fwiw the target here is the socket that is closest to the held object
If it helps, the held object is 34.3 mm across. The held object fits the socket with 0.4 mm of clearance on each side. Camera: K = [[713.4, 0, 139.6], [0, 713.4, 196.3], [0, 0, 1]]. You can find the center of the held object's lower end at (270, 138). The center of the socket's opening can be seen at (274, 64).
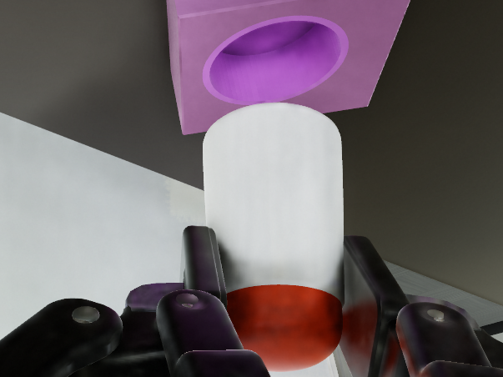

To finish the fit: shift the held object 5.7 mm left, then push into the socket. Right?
No. That move goes the wrong way. Tilt the held object's back end 9.5° right and 6.7° away from the camera, pivoting on its leading end. Shift the held object 5.7 mm right. Then push it straight in.
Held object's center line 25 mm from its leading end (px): (273, 226)
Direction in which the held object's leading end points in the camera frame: [0.06, -0.87, 0.48]
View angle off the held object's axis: 56.4°
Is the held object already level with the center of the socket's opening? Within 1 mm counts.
No
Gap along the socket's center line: 21.6 mm
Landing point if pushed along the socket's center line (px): (253, 69)
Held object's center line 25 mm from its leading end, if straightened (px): (292, 228)
